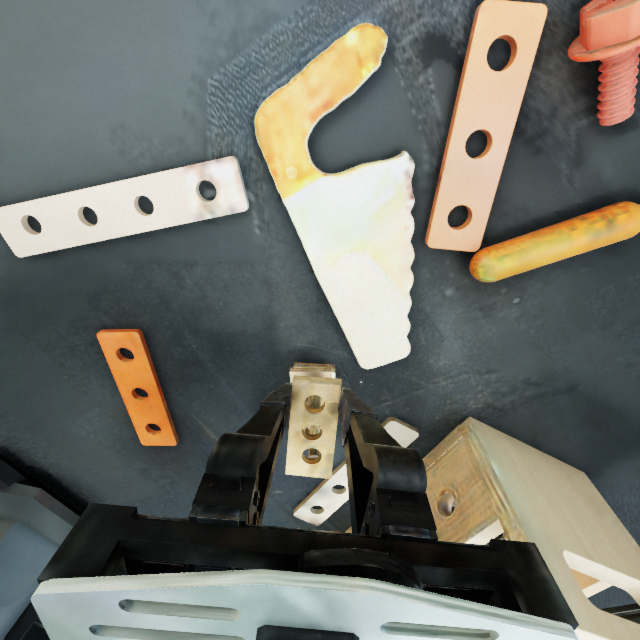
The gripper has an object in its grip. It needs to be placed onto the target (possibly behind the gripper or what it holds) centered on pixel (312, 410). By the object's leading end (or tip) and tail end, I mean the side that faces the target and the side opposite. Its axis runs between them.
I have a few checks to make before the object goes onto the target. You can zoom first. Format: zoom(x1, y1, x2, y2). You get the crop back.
zoom(190, 290, 420, 520)
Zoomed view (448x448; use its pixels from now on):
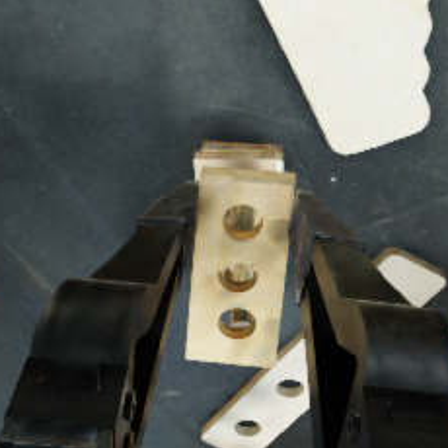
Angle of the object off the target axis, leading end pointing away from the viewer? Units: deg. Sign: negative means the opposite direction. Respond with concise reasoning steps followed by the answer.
Leading end at [237, 266]
10 mm back along its center line: [236, 287]
If it were straight, that would be at [236, 290]
The difference has a component of 3.4 px toward the viewer
At about 2.31 px/mm, that's 3.4 / 2.31 = 1.5 mm
Its tail end leans asin(1.5 / 10) = 9° that way, so its leading end points away from the viewer
Final answer: 9
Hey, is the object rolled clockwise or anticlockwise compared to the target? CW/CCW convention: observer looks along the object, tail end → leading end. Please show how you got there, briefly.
Across its leading end, its midline runs from [191, 262] to [284, 269]
Matched to the target, that would run from [191, 266] to [284, 265]
So it's rolled about 6° clockwise
Final answer: clockwise
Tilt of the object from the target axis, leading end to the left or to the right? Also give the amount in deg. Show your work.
Leading end at [237, 266]
10 mm back along its center line: [236, 287]
If it were straight, that would be at [236, 290]
The difference has a component of 0.1 px to the right
At about 3.25 px/mm, that's 0.1 / 3.25 = 0.0 mm
Its tail end leans asin(0.0 / 10) = 0° that way
Final answer: 0°
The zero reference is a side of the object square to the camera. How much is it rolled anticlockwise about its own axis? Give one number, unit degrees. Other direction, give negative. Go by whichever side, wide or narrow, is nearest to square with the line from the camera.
-1
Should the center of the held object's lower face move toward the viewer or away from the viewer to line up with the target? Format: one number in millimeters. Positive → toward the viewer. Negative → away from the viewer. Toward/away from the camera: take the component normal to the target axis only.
-14.1
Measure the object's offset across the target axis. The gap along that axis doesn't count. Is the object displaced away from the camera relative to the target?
No
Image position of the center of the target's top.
[239, 235]
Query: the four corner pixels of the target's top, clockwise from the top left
[192, 159], [277, 158], [280, 301], [206, 301]
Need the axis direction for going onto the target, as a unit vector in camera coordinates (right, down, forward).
[0.03, -0.47, 0.88]
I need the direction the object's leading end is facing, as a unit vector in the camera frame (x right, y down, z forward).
[0.02, -0.34, 0.94]
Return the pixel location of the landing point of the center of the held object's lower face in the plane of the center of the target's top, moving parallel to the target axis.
[241, 206]
